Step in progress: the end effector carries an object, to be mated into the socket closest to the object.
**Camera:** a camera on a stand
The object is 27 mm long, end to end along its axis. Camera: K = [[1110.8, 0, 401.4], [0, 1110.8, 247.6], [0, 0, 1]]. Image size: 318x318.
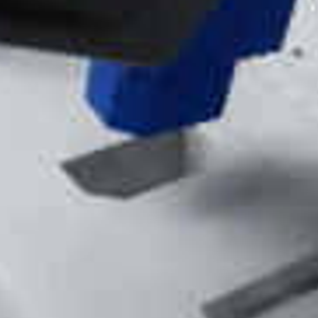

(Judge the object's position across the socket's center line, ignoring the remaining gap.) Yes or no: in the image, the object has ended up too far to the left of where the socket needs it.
No
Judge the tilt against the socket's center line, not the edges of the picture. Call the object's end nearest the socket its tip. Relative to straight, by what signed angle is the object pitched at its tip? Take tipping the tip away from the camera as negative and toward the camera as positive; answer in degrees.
-4.4°
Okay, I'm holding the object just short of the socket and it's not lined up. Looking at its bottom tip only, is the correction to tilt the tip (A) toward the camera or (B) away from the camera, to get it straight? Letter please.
A
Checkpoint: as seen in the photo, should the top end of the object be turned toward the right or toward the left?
left
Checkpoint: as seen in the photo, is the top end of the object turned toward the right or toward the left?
right
